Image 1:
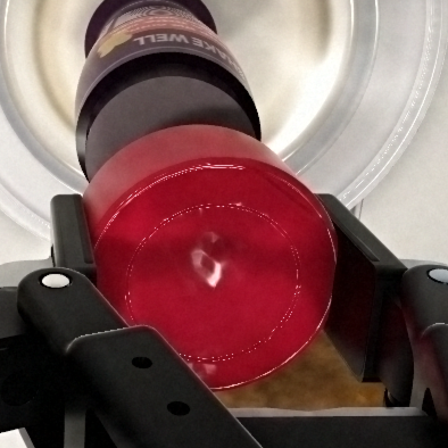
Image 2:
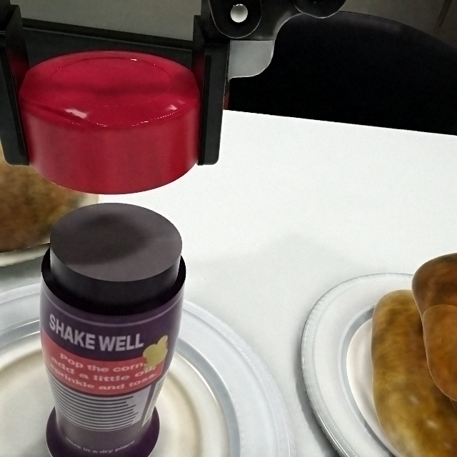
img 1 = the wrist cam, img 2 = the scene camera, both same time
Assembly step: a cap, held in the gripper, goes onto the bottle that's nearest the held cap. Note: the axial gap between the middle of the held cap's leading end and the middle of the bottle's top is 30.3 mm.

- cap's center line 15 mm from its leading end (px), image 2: x=113, y=100
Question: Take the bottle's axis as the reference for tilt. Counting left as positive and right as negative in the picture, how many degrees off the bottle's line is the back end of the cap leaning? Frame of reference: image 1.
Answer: -7°
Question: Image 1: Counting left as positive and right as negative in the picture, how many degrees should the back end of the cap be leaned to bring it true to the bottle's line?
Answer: 7°
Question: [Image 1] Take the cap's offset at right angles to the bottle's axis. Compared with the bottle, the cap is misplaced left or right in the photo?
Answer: Right
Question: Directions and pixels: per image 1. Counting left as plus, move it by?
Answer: 1 mm
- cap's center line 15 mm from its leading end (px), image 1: x=205, y=269
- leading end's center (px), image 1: x=189, y=235
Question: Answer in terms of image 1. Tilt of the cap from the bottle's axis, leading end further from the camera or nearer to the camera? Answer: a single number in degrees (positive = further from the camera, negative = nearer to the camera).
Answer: 1
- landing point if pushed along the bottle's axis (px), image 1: x=178, y=175
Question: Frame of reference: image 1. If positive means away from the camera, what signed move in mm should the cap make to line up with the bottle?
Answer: -5 mm
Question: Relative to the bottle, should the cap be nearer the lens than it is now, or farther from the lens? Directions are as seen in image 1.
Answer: Nearer
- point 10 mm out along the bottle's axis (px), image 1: x=173, y=175
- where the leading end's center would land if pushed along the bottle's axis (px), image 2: x=111, y=229
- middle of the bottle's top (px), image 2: x=118, y=237
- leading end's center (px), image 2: x=116, y=147
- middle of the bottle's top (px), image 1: x=170, y=158
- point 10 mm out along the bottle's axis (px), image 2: x=120, y=212
